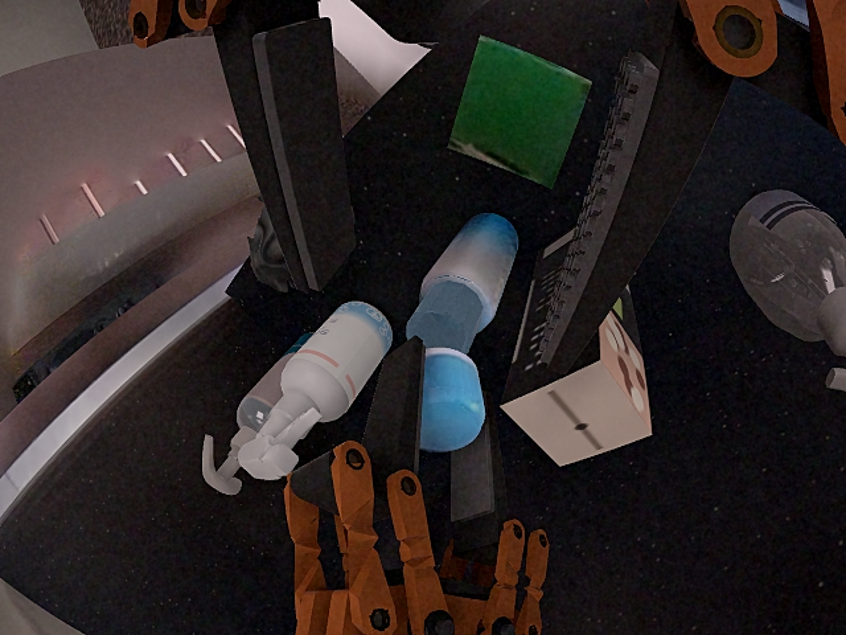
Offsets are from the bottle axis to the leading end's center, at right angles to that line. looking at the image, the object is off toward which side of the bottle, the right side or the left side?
the right side
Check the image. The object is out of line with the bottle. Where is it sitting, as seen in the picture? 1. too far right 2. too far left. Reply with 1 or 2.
1
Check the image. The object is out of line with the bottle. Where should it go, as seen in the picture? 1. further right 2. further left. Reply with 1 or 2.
2
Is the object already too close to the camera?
No
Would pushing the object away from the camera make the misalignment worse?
Yes
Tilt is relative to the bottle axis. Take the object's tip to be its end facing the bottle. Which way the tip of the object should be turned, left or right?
It should be turned to the right.
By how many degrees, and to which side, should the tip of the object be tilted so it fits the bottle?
19.8° to the right
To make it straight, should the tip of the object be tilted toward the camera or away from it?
The tip should be tilted 9.3° toward the camera.
